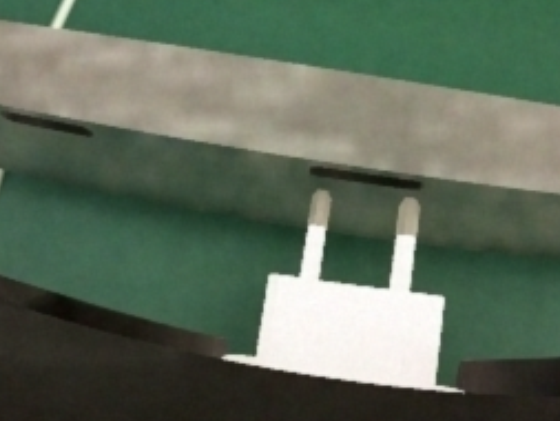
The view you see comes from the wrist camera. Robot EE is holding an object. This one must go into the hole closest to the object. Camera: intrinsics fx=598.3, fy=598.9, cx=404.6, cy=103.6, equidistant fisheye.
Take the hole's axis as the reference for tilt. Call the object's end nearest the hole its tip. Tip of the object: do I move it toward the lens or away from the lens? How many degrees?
Away from the lens, 6°
